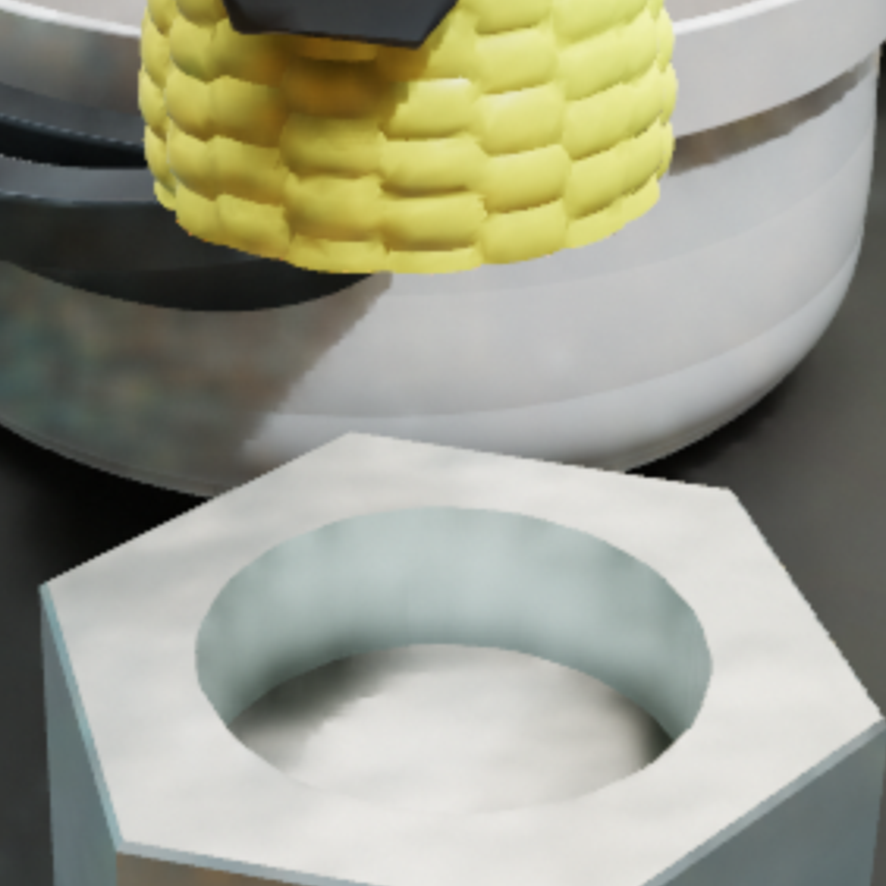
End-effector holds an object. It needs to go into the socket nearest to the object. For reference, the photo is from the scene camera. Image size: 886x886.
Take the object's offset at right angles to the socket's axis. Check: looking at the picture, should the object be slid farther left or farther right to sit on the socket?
Farther right

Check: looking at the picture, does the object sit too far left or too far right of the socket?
Too far left

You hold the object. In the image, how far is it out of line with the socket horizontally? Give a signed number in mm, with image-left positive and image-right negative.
+4 mm

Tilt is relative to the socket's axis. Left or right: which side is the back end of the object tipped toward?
Left

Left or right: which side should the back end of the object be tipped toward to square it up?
Right

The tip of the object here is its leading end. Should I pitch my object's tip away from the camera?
Yes.

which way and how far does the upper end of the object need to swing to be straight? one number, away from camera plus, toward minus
-4.7°

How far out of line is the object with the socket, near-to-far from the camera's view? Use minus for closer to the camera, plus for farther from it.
+6 mm

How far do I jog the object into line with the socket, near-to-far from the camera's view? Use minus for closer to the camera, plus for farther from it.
-6 mm
